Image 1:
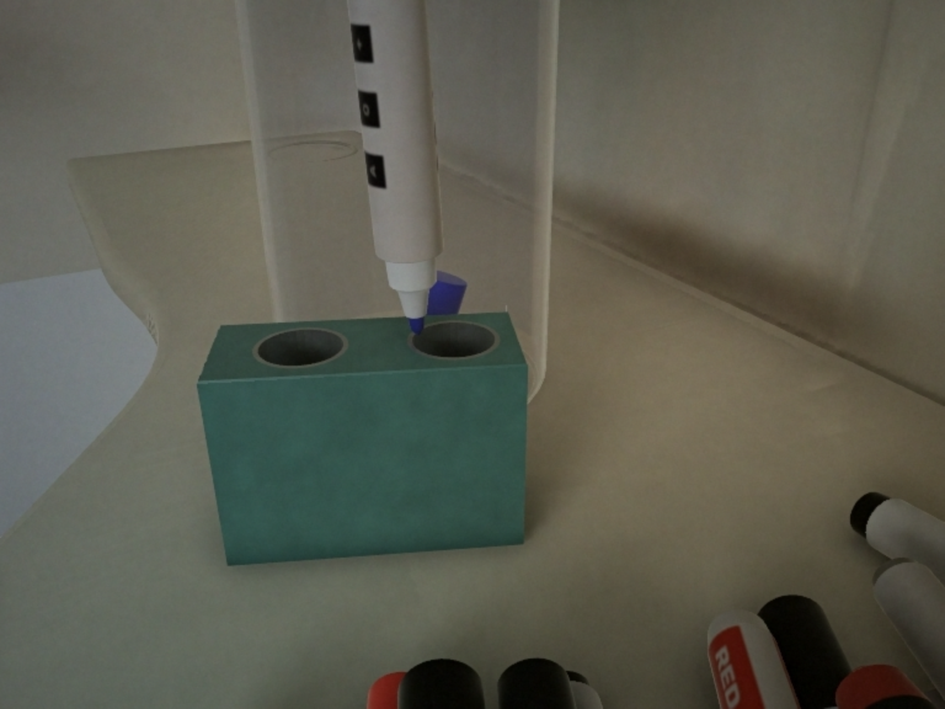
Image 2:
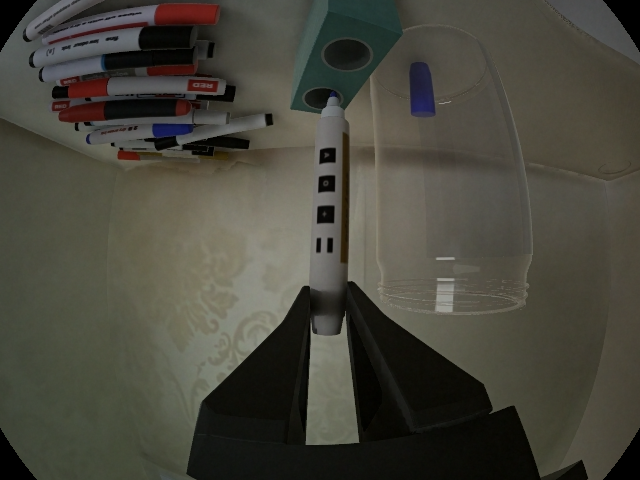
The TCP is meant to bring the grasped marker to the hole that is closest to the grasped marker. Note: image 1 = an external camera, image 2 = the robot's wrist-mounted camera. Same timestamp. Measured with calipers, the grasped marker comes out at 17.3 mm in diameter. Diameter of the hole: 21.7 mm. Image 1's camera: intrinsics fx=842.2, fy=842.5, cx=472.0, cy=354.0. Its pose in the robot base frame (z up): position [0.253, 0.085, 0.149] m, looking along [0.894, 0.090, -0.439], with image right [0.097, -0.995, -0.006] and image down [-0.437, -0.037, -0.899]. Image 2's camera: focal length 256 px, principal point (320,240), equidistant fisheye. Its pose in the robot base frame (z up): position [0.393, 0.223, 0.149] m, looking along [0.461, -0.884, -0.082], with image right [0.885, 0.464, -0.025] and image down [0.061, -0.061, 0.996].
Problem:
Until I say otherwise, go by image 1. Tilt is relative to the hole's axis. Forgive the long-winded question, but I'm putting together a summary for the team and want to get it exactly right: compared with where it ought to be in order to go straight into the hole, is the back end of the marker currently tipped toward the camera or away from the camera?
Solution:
Toward
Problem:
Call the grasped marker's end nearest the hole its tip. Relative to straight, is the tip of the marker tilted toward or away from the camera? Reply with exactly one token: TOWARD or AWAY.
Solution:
AWAY
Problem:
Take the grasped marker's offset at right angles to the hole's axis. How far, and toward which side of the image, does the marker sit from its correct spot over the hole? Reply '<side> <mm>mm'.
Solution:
left 9.4mm
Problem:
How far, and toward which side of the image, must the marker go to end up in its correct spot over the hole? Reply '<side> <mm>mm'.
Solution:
right 9.4mm
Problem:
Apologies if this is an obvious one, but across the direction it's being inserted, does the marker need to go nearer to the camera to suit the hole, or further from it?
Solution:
nearer
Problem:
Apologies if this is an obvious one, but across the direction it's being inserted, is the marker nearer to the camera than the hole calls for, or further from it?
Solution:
further
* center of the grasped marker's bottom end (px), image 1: (417,334)
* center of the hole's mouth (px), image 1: (453,339)
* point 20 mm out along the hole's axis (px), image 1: (452,267)
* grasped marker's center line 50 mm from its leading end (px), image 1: (400,145)
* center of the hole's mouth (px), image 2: (322,99)
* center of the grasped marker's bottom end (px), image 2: (333,92)
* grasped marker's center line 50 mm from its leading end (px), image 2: (331,170)
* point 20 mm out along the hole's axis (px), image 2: (322,127)
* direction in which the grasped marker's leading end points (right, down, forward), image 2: [0.04, -0.99, 0.14]
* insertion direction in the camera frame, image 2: [0.03, -1.00, 0.08]
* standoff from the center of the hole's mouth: 0.4 mm
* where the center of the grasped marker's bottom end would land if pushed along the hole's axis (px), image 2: (333,91)
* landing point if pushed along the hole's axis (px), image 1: (417,335)
